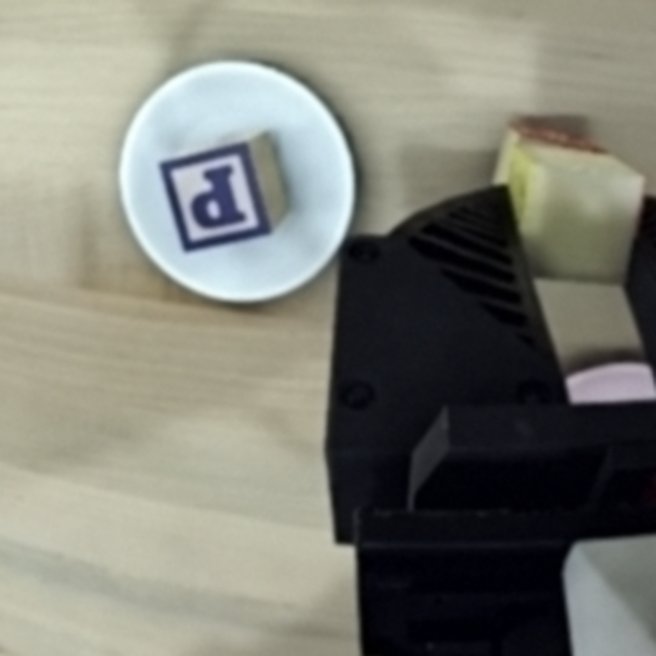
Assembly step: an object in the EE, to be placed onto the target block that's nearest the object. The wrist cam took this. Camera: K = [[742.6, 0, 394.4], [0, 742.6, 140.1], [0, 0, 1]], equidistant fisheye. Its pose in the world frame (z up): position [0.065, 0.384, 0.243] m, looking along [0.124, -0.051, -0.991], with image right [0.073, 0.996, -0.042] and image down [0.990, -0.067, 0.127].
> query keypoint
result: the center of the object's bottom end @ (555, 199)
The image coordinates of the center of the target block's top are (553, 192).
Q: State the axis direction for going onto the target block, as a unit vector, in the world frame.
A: [0.00, 0.00, -1.00]

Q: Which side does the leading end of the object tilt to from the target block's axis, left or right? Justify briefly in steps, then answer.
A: Leading end at (555, 199)
20 mm back along its center line: (572, 217)
If it were straight, that would be at (569, 214)
The difference has a component of 3.7 px right
At about 3.78 px/mm, that's 3.7 / 3.78 = 1.0 mm
Its back end leans asin(1.0 / 20) = 3° that way, so its leading end points left
Answer: Left

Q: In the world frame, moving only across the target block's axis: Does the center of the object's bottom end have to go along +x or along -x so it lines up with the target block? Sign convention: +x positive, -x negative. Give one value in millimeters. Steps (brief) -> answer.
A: Move right ≈ 0.7 mm, along [0.07, 1.00, 0.00]
Move down in the image ≈ -0.2 mm, along [1.00, -0.07, 0.00]
x: 0.7 × 0.07 + -0.2 × 1.0 = -0.2 mm
Answer: -0.2

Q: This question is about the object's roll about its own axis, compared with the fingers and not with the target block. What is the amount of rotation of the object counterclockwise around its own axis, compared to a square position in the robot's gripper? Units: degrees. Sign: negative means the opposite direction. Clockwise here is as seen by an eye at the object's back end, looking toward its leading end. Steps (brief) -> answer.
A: Across its leading end, its midline runs from (547, 247) to (564, 149)
Square in the fingers, that would run from (552, 247) to (559, 148)
So it's rolled about 6° clockwise
Answer: -6

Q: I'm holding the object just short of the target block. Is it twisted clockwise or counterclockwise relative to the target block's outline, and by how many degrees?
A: Counterclockwise, 5 degrees.

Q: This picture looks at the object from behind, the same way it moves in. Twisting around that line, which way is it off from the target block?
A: Counterclockwise.

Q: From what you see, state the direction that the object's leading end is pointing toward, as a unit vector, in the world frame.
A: [-0.04, -0.05, -1.00]

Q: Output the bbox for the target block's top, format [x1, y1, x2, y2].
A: [493, 131, 612, 250]

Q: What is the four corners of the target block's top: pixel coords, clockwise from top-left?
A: (518, 131), (612, 153), (586, 250), (493, 230)

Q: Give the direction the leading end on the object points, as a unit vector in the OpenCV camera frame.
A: [-0.01, -0.17, 0.99]

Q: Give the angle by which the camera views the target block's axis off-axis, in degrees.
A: 15°

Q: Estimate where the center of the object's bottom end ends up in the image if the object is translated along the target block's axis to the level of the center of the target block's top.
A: (550, 192)
